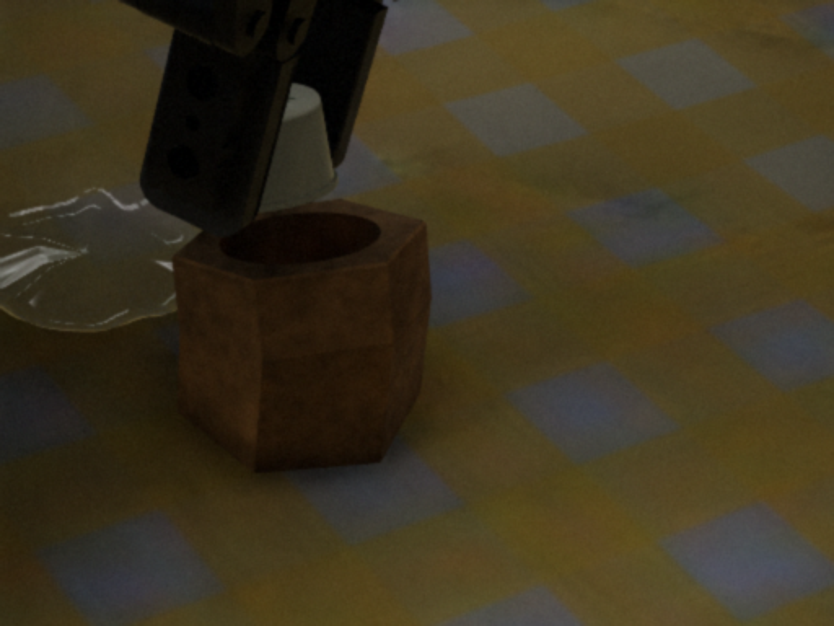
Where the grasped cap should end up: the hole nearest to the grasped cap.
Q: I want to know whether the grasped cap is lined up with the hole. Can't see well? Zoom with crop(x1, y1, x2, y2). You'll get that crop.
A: crop(0, 0, 430, 430)
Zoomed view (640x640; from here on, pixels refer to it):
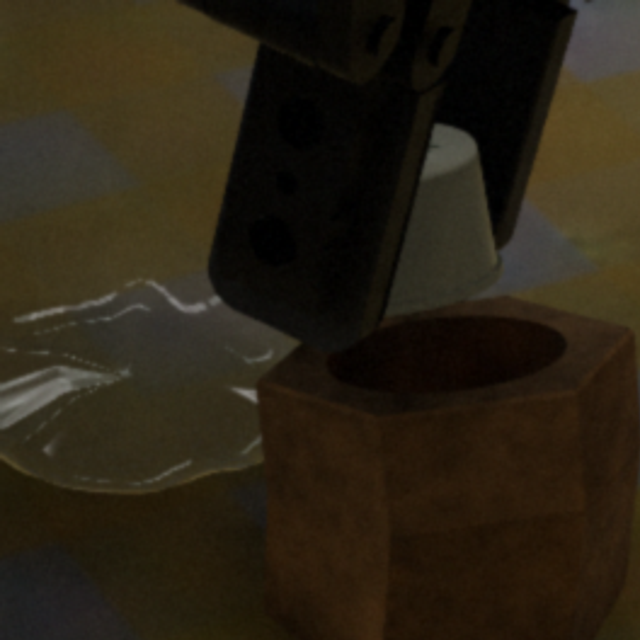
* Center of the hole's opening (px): [446, 353]
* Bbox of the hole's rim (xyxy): [326, 316, 566, 393]
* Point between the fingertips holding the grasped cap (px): [369, 230]
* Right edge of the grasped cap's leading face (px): [504, 269]
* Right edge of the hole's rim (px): [566, 342]
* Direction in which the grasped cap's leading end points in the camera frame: [0.09, 0.94, 0.33]
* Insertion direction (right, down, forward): [0.07, 0.94, 0.34]
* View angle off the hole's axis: 72°
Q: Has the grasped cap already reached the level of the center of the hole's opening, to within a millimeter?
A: No
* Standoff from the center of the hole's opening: 15.4 mm
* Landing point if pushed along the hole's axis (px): [394, 395]
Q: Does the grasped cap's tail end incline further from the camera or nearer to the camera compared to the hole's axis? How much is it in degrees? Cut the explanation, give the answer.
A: 0°
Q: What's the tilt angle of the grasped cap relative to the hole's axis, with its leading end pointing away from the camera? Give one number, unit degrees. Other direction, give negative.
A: 0
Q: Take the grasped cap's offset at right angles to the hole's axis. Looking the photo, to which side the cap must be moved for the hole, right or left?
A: Right
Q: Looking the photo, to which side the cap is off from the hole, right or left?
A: Left
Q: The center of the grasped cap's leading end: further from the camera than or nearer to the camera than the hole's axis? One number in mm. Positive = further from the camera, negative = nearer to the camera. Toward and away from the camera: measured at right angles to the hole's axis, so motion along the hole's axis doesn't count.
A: -15.5
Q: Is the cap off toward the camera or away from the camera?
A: toward the camera
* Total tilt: 1°
